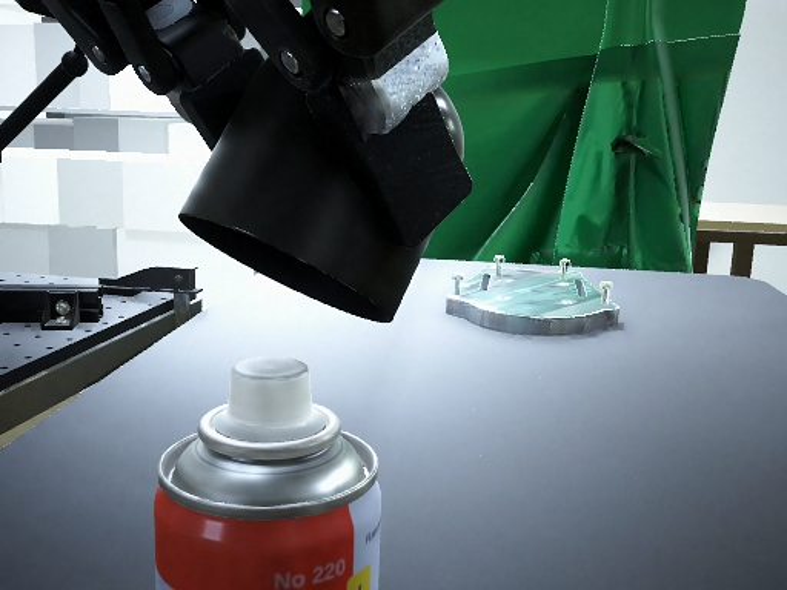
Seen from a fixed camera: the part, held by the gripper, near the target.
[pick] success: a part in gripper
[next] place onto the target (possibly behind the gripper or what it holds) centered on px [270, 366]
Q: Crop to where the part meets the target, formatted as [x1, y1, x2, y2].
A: [140, 80, 520, 460]
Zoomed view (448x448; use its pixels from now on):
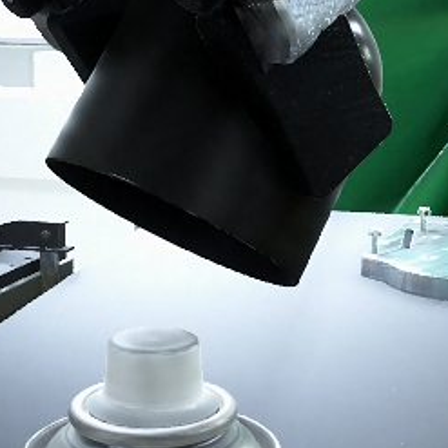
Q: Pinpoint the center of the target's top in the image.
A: [154, 337]
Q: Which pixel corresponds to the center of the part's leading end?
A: [172, 226]
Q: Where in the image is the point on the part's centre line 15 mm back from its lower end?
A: [207, 156]
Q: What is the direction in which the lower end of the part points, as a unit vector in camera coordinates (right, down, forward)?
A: [-0.42, 0.89, -0.16]
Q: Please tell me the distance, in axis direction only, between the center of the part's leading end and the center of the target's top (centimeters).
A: 2.17
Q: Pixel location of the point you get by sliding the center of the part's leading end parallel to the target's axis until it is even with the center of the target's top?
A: [171, 337]
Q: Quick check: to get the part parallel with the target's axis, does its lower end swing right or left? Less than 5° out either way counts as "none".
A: right
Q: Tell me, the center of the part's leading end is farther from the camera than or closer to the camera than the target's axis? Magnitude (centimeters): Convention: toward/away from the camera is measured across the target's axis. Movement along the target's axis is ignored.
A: 0.03 cm farther
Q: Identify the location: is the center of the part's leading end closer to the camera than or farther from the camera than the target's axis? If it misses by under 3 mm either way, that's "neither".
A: neither
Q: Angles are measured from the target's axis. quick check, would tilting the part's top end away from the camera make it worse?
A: yes
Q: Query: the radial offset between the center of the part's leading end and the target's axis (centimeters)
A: 0.32
